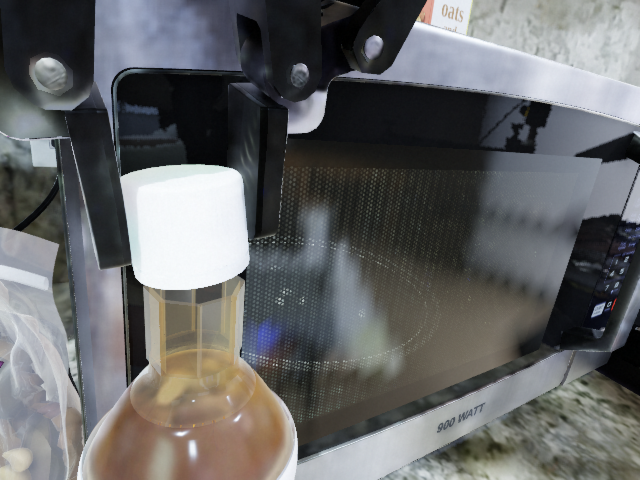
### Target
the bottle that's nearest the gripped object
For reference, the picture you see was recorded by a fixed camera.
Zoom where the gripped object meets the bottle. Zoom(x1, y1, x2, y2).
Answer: zoom(70, 150, 310, 390)
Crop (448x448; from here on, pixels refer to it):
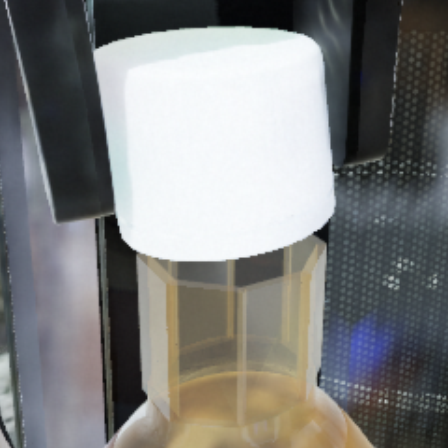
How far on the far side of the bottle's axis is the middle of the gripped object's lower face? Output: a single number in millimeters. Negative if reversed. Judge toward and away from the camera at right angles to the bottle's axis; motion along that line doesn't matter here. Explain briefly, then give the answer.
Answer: Bottom at (231, 212), bottle at (235, 248)
Gap along the axis ≈ 3.9 mm
Pushed straight on, it lands at (231, 237)
Its miss has a component of 11.6 px away from the camera
Scale that way ≈ 2.94 px/mm
Offset = 11.6 / 2.94 = 3.9 mm
=> 3.9
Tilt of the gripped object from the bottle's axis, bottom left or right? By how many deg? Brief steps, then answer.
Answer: Bottom at (231, 212)
20 mm back along its center line: (216, 78)
If it were straight, that would be at (232, 78)
The difference has a component of 15.9 px left
At about 7.69 px/mm, that's 15.9 / 7.69 = 2.1 mm
Its back end leans asin(2.1 / 20) = 6° that way, so its bottom points right
=> right, 6°
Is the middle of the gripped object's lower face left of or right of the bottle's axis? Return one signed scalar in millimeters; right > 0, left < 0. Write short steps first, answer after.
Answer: Bottom at (231, 212), bottle at (235, 248)
Gap along the axis ≈ 3.9 mm
Pushed straight on, it lands at (231, 237)
Its miss has a component of 4.0 px left
Scale that way ≈ 7.21 px/mm
Offset = 4.0 / 7.21 = 0.6 mm
=> -0.6
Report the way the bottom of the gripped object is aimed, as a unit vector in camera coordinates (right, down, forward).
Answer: [-0.01, 0.94, 0.35]
